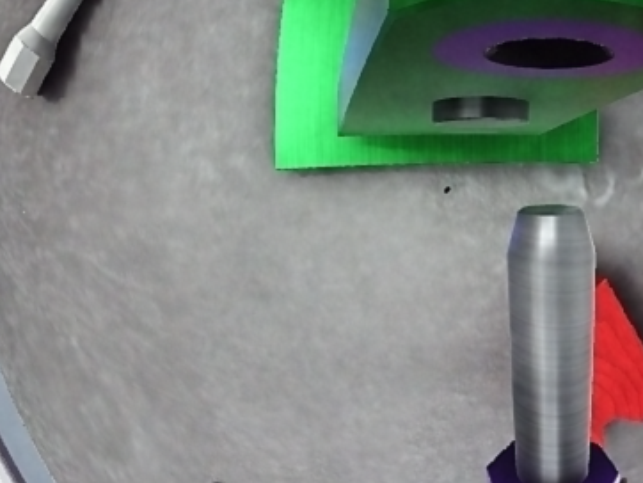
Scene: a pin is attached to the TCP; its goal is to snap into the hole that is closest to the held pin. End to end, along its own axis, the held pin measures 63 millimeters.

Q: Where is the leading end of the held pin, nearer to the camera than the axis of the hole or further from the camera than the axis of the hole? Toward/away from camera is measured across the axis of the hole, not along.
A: further
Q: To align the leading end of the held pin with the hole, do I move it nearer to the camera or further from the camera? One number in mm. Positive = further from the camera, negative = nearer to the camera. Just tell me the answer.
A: -5
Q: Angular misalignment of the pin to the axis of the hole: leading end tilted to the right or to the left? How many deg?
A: 0.0°
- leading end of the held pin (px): (550,208)
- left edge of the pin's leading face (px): (513,208)
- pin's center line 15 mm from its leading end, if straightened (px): (551,361)
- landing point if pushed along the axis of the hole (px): (549,65)
